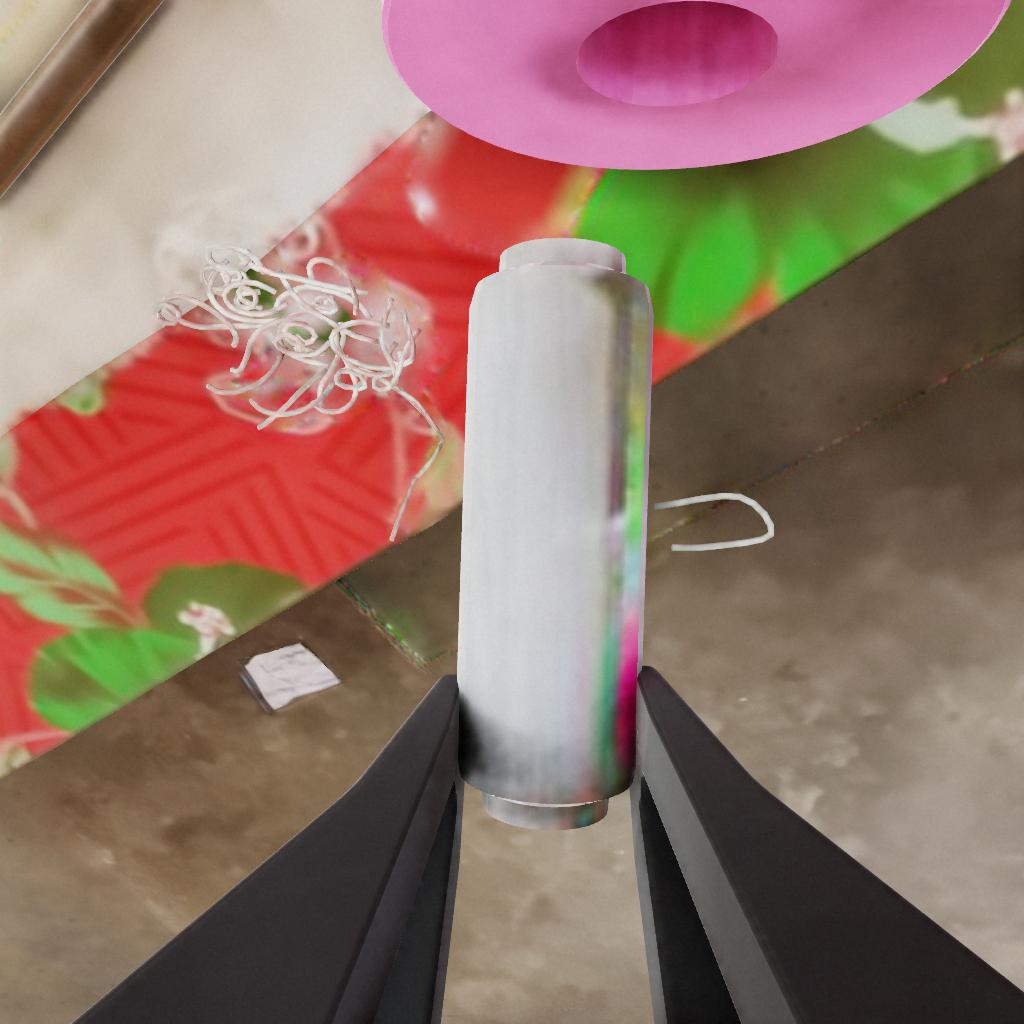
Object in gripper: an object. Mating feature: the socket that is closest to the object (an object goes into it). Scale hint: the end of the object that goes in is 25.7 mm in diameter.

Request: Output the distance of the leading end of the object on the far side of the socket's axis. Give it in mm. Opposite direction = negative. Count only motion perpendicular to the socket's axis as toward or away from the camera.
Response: -3
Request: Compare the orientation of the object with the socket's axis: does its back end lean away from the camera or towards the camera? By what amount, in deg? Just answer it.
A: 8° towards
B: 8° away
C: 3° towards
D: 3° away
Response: C
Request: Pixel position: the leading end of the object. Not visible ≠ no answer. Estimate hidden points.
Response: (562, 260)
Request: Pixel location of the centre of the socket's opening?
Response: (674, 60)
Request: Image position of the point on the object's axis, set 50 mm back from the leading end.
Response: (551, 615)
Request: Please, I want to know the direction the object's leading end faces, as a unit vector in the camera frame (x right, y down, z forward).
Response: [0.03, -1.00, 0.01]
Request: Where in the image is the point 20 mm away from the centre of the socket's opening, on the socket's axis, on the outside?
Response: (669, 205)
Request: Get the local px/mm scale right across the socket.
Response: 7.3
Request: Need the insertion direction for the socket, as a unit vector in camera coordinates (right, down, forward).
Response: [0.02, -1.00, -0.05]
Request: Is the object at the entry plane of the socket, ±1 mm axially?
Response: no
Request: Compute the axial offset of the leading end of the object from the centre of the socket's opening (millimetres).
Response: 28 mm
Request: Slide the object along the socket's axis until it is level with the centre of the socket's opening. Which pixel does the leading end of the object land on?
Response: (568, 53)
